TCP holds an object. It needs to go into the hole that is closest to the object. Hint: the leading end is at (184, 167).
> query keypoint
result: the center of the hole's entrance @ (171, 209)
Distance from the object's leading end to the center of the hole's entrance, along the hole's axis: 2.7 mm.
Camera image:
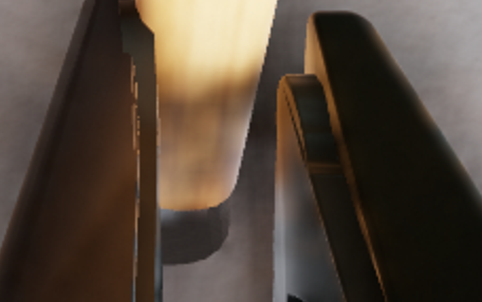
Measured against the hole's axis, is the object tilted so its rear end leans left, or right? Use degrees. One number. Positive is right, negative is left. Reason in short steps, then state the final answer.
Leading end at (184, 167)
10 mm back along its center line: (190, 114)
If it were straight, that would be at (175, 113)
The difference has a component of 15.0 px right
At about 15.93 px/mm, that's 15.0 / 15.93 = 0.9 mm
Its rear end leans asin(0.9 / 10) = 5° that way, so its leading end points left
Answer: +5
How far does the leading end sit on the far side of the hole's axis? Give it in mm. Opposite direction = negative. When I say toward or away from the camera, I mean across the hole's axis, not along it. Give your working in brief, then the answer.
Leading end at (184, 167), hole at (171, 209)
Gap along the axis ≈ 2.7 mm
Pushed straight in, it lands at (186, 180)
Its miss has a component of 25.2 px farther from the camera
Scale that way ≈ 13.56 px/mm
Offset = 25.2 / 13.56 = 1.9 mm
Answer: +1.9
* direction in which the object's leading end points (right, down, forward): [0.06, 0.39, 0.92]
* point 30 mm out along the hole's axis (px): (135, 30)
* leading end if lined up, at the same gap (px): (169, 196)
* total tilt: 6 degrees
